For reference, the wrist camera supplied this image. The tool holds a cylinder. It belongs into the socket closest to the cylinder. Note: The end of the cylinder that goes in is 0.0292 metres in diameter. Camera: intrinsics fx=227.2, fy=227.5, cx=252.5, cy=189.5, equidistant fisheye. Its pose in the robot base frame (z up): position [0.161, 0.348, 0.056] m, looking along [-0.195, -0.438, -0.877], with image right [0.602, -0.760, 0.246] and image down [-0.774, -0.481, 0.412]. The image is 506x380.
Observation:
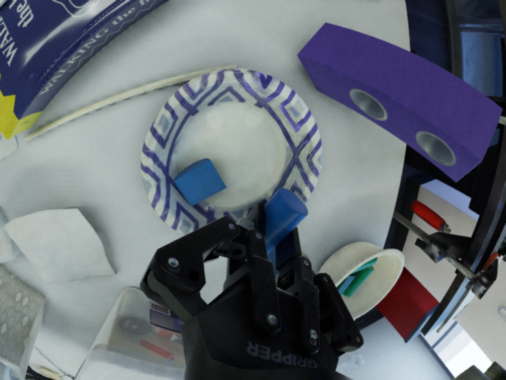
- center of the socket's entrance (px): (368, 105)
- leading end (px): (294, 201)
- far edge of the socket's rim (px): (364, 110)
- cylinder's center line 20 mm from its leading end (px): (277, 218)
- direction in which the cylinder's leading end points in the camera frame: [0.58, -0.70, -0.41]
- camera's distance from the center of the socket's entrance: 18.2 cm
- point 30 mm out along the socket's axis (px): (346, 134)
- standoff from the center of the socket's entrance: 93 mm
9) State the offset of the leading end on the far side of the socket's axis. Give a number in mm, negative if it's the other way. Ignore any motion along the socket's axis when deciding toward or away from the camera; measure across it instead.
2
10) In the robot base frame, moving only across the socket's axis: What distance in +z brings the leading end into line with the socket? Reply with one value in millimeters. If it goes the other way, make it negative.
2
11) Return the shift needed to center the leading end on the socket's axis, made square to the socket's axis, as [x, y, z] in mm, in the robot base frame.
[0.0, 1.1, 1.7]
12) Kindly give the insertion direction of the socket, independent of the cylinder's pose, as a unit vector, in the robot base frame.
[1.00, 0.00, 0.00]
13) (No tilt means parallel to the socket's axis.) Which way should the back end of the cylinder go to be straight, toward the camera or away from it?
Toward the camera, by 12.7°.
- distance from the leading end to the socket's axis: 2 mm
